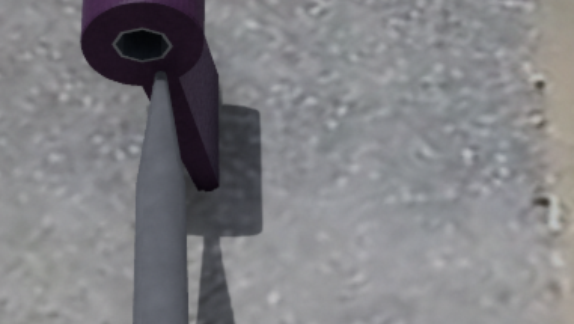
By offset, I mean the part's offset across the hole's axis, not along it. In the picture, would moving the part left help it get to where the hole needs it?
Yes
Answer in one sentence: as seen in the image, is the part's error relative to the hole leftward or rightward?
Its error is rightward.
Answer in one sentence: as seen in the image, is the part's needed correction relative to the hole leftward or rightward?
Its needed correction is leftward.
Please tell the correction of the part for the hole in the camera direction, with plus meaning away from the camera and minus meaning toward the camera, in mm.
-6.4 mm
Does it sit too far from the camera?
Yes.
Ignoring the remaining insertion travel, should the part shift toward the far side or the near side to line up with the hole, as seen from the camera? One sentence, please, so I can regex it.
It should shift toward the near side.
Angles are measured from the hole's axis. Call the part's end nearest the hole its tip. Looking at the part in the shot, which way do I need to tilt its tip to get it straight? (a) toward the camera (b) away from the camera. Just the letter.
a
